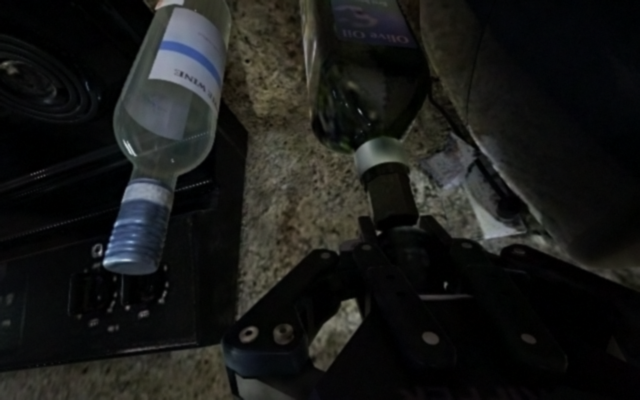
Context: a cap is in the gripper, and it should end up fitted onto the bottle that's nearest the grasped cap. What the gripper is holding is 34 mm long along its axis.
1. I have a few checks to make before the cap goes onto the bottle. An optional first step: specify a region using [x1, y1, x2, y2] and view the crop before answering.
[330, 180, 460, 310]
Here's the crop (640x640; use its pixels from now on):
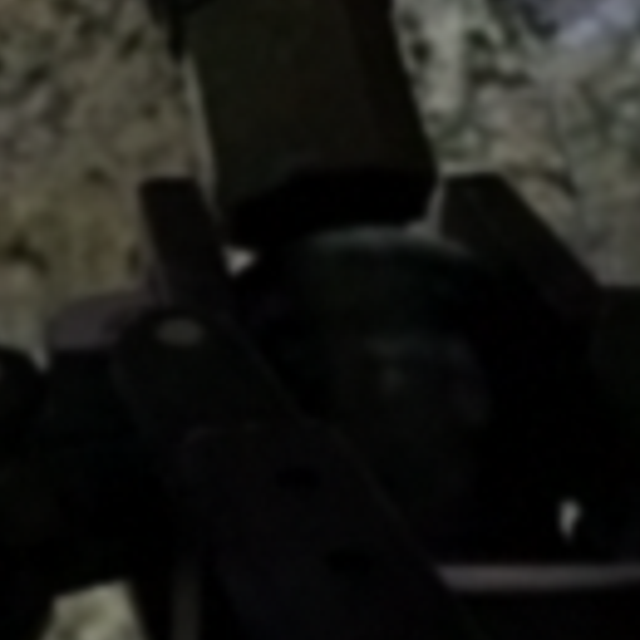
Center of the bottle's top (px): (326, 213)
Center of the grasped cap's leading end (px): (348, 312)
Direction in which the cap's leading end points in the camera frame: [0.01, -0.74, 0.68]
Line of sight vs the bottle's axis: 66°
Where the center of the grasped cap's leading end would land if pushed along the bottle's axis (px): (326, 222)
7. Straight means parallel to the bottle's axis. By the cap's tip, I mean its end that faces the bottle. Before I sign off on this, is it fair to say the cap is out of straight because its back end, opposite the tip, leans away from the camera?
No
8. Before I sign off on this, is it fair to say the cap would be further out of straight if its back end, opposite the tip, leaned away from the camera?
No
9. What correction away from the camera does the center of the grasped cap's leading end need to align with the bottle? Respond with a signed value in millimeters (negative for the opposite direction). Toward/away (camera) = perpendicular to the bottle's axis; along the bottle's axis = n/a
-3
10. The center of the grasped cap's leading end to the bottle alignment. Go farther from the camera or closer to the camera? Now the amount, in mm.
3 mm closer
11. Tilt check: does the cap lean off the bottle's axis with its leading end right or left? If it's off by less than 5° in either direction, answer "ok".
ok
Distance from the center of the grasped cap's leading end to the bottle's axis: 3 mm
